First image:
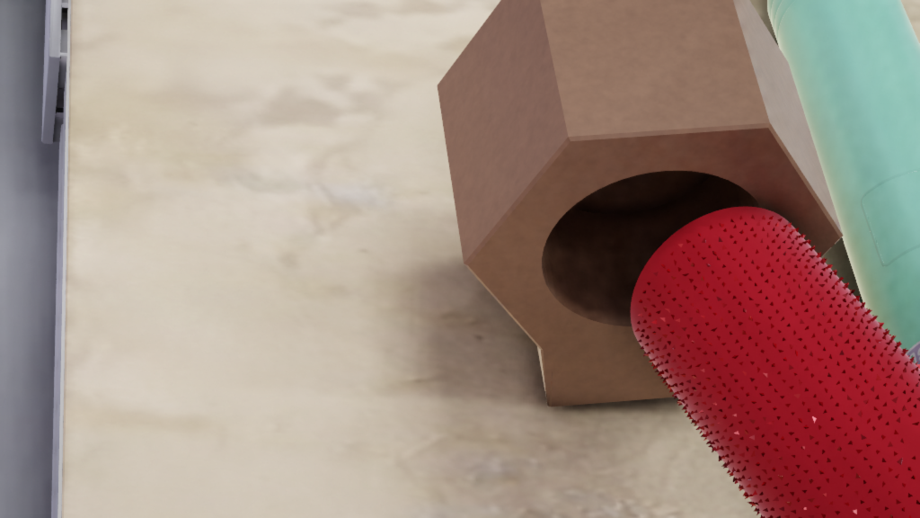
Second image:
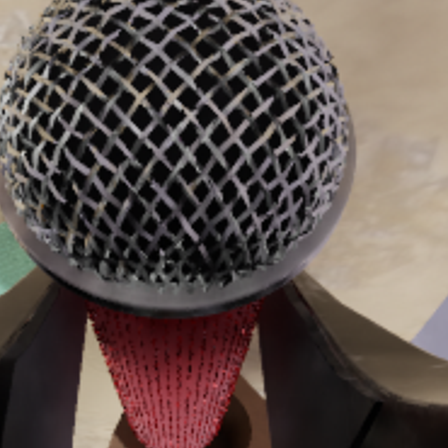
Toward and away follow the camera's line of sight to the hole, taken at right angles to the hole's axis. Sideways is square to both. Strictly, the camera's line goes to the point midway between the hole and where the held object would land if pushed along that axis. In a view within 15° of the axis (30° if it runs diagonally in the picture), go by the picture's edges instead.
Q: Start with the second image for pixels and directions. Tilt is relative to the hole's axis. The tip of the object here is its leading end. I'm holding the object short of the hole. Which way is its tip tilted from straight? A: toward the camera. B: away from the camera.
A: B
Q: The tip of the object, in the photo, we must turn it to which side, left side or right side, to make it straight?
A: left
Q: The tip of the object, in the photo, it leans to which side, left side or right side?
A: right
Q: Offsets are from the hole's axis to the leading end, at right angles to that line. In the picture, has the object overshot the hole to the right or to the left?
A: It has overshot to the left.
